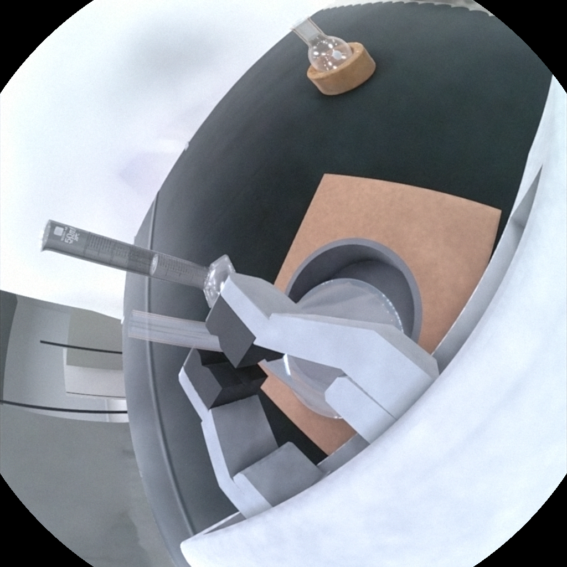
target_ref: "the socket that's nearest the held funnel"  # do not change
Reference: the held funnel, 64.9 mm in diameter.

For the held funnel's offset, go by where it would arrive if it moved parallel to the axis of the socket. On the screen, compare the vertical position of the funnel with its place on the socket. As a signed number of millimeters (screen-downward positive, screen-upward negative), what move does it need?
-15 mm
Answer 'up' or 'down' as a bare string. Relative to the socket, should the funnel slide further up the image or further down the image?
up
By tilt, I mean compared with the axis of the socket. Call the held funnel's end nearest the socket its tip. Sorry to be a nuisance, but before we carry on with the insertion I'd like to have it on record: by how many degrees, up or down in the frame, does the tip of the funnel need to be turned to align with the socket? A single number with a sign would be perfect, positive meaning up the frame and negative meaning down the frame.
+2°
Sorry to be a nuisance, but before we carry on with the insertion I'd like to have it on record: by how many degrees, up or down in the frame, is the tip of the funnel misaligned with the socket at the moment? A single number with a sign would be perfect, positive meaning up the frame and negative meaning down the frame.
-2°
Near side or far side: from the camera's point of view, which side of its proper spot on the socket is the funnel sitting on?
Near side
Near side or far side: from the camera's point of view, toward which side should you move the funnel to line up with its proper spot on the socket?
Far side
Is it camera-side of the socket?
Yes.
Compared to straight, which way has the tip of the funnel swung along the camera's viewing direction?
Toward the camera
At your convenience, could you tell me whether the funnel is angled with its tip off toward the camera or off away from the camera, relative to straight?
Toward
